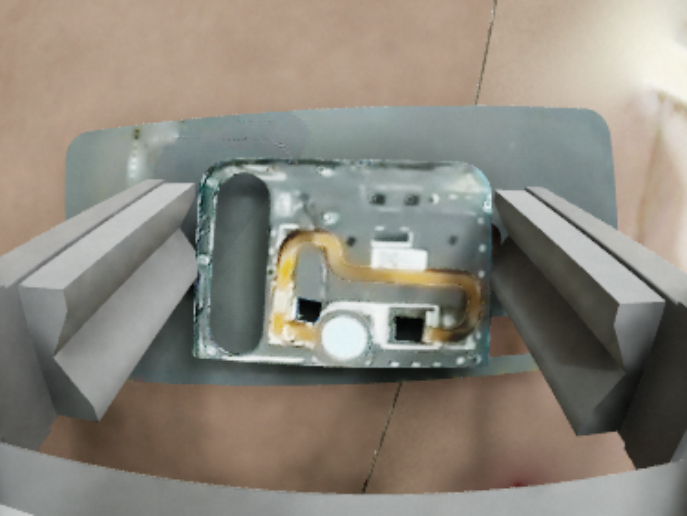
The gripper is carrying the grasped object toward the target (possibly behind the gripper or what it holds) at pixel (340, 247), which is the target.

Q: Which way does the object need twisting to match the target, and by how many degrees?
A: Counterclockwise, 3.5°
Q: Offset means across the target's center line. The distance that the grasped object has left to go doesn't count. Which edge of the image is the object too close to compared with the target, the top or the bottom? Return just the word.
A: bottom
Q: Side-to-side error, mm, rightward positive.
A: 1 mm
